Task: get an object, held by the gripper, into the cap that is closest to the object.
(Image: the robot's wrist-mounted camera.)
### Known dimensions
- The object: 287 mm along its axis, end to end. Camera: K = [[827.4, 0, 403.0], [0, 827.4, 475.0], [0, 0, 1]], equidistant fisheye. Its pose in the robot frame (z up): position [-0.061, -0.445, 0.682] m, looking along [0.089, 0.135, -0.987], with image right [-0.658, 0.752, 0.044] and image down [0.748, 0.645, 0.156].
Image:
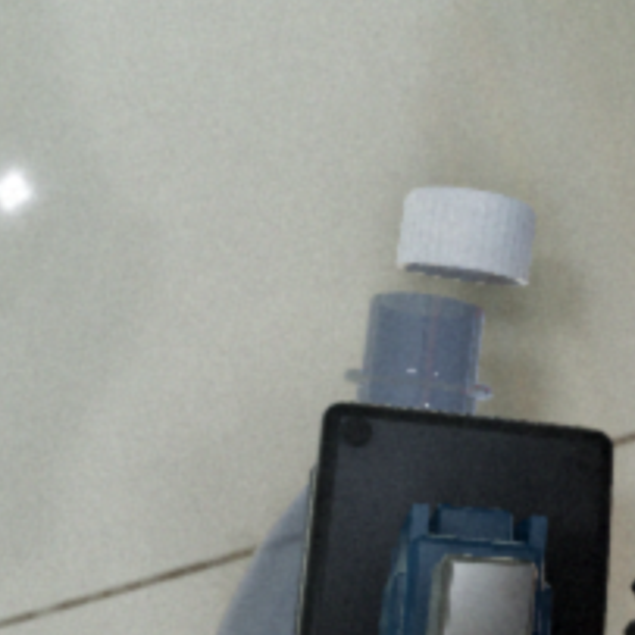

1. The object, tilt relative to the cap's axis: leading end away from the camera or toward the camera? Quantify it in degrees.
Away, 9 degrees
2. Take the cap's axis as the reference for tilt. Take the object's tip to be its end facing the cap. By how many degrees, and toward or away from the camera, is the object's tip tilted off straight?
9 degrees, away from the camera.
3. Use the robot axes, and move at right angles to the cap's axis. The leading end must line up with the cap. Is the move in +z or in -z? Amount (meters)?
Can't tell exactly from this view: somewhere between 0.011 m -z and 0.010 m +z. I'd look again from closer, or from another side.
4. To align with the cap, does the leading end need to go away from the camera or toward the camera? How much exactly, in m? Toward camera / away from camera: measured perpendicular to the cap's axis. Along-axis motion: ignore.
Hard to tell from this view: somewhere between 0.002 m away and 0.031 m away. I'd look again from closer, or from another side.
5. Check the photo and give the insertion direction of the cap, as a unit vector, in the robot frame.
[-0.84, -0.55, 0.00]
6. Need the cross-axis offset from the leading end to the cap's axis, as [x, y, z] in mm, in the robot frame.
[-3.9, 6.0, -6.3]
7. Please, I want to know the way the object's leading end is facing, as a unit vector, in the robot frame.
[-0.82, -0.55, -0.15]
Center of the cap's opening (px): (461, 274)
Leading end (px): (427, 306)
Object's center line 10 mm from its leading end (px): (421, 351)
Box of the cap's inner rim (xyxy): [401, 263, 521, 284]
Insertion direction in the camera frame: [0.14, -0.98, -0.15]
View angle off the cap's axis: 84 degrees
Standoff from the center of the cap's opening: 0.009 m
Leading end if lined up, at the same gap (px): (456, 312)
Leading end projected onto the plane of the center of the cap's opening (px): (432, 267)
